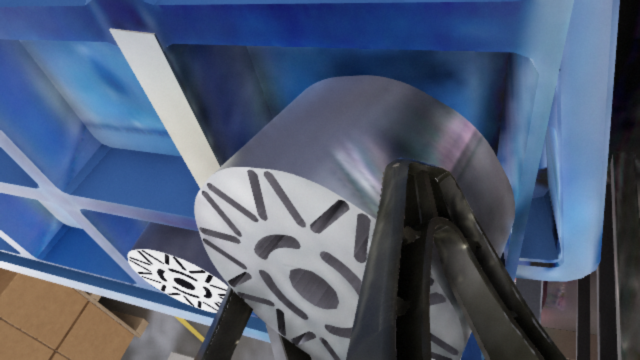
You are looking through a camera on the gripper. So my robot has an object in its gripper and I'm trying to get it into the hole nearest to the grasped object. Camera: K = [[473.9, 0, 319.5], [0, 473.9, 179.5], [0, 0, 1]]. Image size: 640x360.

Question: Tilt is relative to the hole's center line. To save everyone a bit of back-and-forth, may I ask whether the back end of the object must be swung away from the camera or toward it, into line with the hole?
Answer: Away

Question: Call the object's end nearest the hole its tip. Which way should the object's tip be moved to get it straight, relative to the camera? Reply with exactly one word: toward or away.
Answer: toward

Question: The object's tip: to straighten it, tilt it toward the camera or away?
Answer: Toward, by 6°.

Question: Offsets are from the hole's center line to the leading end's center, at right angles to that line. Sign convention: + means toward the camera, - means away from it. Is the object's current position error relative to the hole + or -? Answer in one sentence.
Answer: The error is +.

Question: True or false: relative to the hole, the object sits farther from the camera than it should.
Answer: False

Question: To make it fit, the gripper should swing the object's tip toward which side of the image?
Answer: Left

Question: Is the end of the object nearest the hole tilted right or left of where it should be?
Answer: right

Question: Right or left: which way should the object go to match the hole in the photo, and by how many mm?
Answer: Left, 12 mm
